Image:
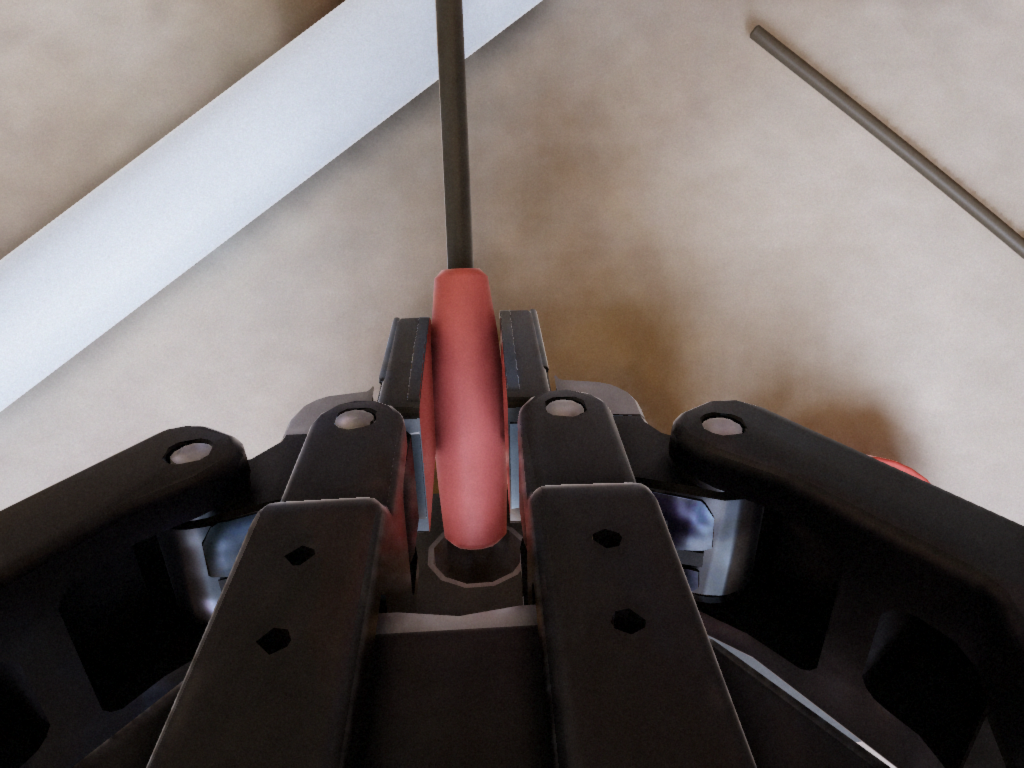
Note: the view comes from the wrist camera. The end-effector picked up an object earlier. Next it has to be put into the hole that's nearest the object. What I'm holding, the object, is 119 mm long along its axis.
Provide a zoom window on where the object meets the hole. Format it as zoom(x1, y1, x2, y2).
zoom(320, 320, 730, 730)
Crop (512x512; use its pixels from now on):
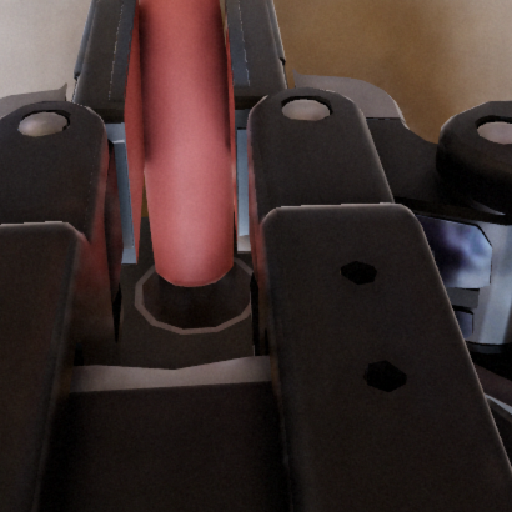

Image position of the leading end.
(194, 278)

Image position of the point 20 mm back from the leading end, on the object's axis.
(188, 148)

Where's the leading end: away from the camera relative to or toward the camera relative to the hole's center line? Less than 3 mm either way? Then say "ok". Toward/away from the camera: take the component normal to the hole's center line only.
ok

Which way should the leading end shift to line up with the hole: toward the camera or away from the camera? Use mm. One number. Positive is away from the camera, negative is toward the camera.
1

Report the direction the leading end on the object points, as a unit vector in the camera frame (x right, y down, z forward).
[0.04, 0.99, 0.09]

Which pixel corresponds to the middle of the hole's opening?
(197, 290)

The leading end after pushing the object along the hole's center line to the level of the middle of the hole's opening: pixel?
(195, 292)

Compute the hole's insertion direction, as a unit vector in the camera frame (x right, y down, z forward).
[0.03, 0.91, 0.42]

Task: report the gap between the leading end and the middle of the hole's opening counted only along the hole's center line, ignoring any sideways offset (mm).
3

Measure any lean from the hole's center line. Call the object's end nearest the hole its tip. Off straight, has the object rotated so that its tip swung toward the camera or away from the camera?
Toward the camera
